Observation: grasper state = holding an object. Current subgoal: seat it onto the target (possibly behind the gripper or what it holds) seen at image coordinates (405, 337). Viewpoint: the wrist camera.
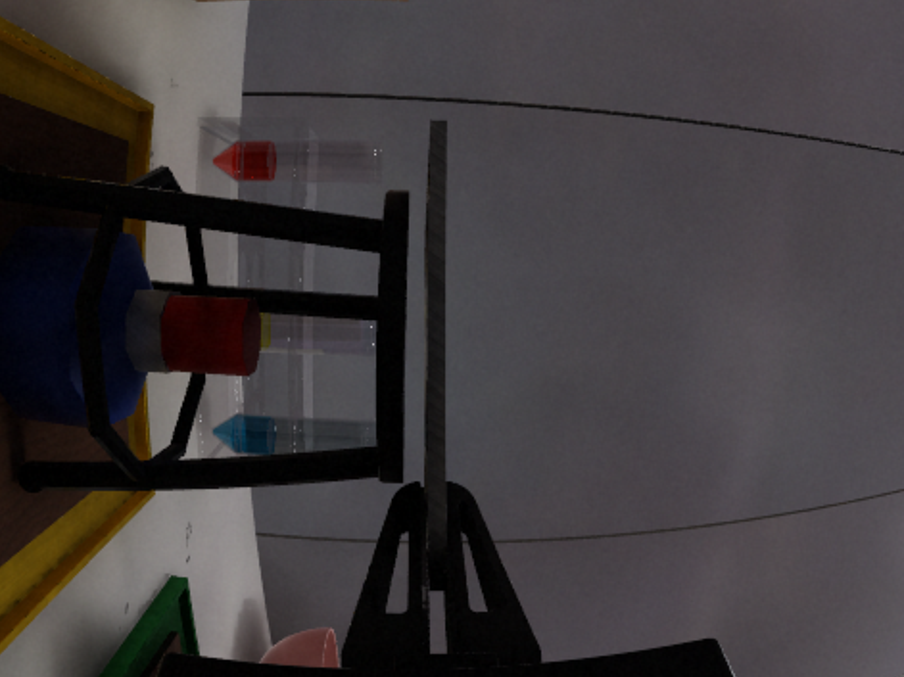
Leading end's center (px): (425, 359)
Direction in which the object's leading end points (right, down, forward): [-1.00, -0.01, -0.09]
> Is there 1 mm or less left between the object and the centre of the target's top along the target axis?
No
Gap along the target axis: 7.1 mm
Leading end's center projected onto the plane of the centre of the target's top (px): (405, 359)
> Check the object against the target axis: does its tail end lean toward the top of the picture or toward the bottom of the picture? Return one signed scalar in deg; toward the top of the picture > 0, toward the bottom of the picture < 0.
0.8
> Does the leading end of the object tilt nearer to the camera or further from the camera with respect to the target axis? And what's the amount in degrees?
Further, 1.2°
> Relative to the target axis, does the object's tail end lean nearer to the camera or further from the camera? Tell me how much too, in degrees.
Nearer, 1.2°
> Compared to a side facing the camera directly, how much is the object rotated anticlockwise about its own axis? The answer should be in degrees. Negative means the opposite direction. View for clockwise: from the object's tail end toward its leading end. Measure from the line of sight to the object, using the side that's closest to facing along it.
-1.9
